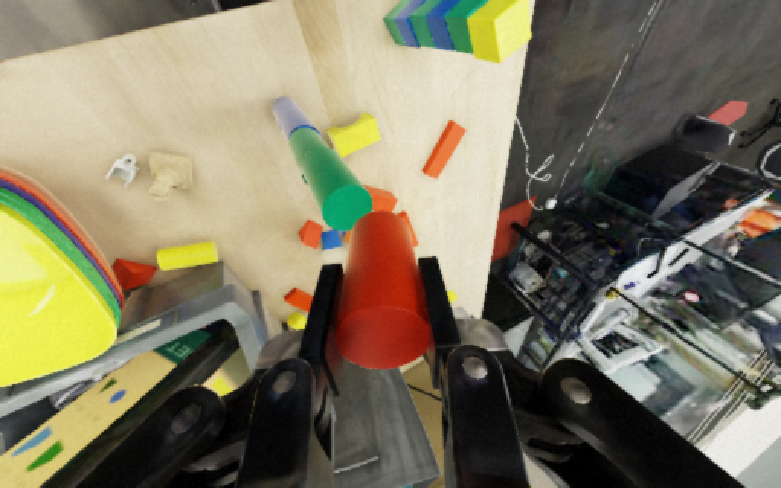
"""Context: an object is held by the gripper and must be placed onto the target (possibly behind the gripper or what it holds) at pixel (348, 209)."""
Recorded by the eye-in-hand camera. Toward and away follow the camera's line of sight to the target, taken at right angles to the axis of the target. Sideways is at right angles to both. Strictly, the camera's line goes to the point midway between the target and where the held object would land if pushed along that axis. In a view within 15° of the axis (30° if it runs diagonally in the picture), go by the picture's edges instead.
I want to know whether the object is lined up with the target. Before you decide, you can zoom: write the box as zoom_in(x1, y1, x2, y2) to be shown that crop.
zoom_in(270, 150, 500, 380)
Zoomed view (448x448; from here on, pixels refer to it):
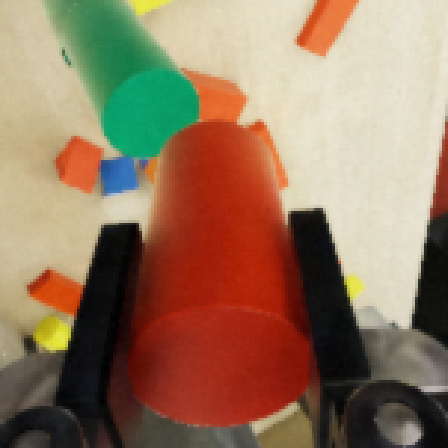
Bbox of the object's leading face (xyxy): [156, 118, 273, 218]
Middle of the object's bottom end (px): (215, 171)
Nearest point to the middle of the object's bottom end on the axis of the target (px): (190, 177)

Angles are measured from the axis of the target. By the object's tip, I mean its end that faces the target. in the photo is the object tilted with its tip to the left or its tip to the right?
right
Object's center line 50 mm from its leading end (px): (219, 325)
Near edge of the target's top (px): (127, 79)
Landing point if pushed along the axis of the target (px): (175, 112)
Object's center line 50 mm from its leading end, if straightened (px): (323, 328)
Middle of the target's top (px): (153, 117)

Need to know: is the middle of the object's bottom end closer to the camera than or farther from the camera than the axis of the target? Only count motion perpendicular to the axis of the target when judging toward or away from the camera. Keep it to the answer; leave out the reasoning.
Farther
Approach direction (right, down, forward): [-0.42, -0.60, 0.68]
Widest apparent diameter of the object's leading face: 117 px
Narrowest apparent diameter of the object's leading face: 99 px

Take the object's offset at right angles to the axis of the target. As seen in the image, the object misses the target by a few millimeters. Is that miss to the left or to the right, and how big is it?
To the right, 6.0 mm

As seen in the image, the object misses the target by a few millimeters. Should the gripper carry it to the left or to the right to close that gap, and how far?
To the left, 6.0 mm

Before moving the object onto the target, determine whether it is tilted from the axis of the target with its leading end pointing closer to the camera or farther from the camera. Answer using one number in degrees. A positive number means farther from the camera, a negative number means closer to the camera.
16.8

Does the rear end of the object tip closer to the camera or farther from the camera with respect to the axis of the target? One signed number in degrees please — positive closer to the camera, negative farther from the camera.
16.8
